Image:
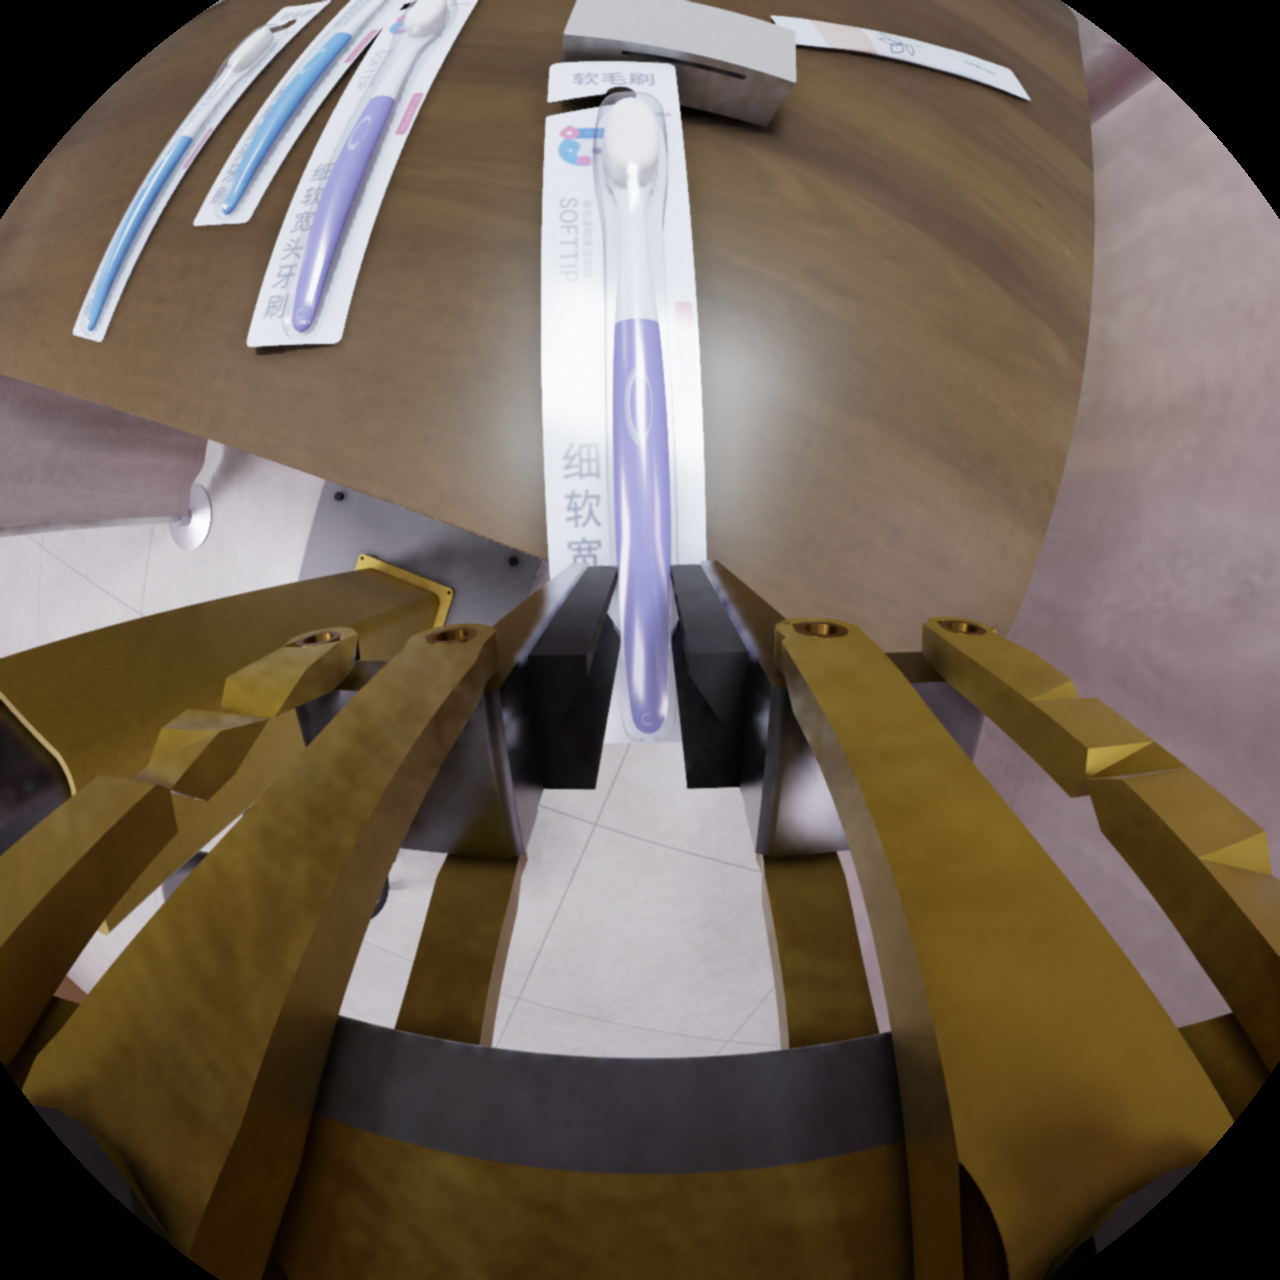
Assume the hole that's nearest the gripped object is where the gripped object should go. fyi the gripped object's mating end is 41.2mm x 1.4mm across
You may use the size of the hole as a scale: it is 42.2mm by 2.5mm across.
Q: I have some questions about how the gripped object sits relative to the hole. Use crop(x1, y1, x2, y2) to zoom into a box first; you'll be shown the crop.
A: crop(370, 0, 860, 490)
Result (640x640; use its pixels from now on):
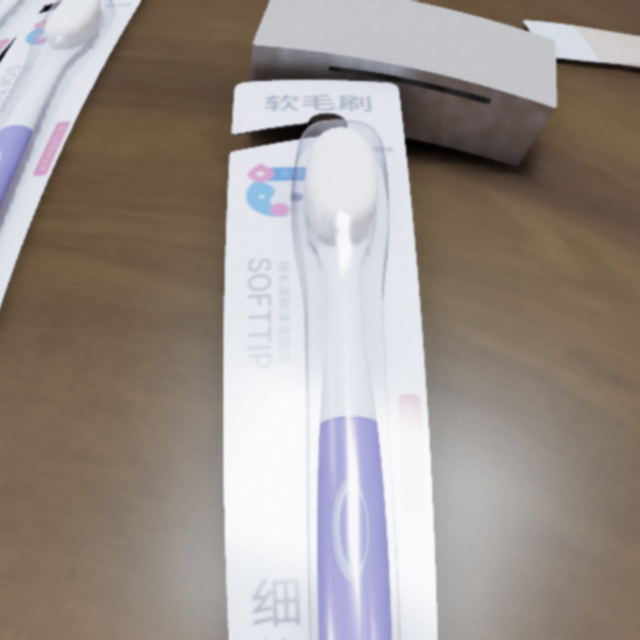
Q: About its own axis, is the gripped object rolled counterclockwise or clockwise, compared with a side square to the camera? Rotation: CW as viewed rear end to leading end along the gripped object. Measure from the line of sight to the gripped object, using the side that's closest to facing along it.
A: Clockwise
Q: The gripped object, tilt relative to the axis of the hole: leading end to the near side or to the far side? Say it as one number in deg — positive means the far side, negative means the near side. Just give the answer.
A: -1
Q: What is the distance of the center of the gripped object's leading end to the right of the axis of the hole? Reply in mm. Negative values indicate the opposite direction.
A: -23
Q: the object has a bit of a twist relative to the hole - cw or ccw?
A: ccw
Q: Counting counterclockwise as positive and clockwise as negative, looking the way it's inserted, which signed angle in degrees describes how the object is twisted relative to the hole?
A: 4°
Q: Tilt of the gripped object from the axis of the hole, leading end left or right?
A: Left
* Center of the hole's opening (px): x=410, y=82
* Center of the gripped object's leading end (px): x=316, y=80
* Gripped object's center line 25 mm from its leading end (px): x=318, y=138
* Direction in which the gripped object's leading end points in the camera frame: [-0.04, -0.97, -0.23]
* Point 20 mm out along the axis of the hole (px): x=403, y=124
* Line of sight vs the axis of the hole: 39 degrees
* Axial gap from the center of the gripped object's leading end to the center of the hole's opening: 4 mm
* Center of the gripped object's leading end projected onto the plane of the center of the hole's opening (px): x=318, y=73
